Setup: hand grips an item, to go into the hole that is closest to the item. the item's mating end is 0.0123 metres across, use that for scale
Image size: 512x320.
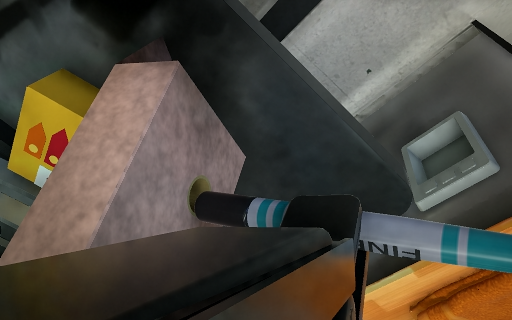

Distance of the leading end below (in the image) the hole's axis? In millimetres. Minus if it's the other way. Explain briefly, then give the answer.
Leading end at (203, 205), hole at (199, 195)
Gap along the axis ≈ 5.1 mm
Pushed straight in, it lands at (192, 204)
Its miss has a component of 9.4 px down in the image
Scale that way ≈ 2.45 px/mm
Offset = 9.4 / 2.45 = 3.8 mm
So: 3.8

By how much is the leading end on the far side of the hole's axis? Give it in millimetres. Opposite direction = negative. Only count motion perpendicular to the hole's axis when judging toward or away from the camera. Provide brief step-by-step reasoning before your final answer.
Leading end at (203, 205), hole at (199, 195)
Gap along the axis ≈ 5.1 mm
Pushed straight in, it lands at (192, 204)
Its miss has a component of 5.8 px toward the camera
Scale that way ≈ 1.37 px/mm
Offset = 5.8 / 1.37 = 4.2 mm
So: -4.2

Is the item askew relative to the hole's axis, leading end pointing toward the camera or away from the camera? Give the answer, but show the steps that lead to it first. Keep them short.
Leading end at (203, 205)
50 mm back along its center line: (318, 223)
If it were straight, that would be at (325, 224)
The difference has a component of 5.8 px toward the camera
At about 0.76 px/mm, that's 5.8 / 0.76 = 7.6 mm
Its back end leans asin(7.6 / 50) = 9° that way, so its leading end points away from the camera
So: Away
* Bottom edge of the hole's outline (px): (196, 213)
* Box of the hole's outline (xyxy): [189, 178, 209, 213]
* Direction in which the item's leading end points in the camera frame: [-0.83, -0.04, 0.56]
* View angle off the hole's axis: 56°
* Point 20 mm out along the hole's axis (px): (242, 201)
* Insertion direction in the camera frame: [-0.90, -0.07, 0.43]
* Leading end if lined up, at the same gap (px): (210, 197)
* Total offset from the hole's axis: 5.7 mm
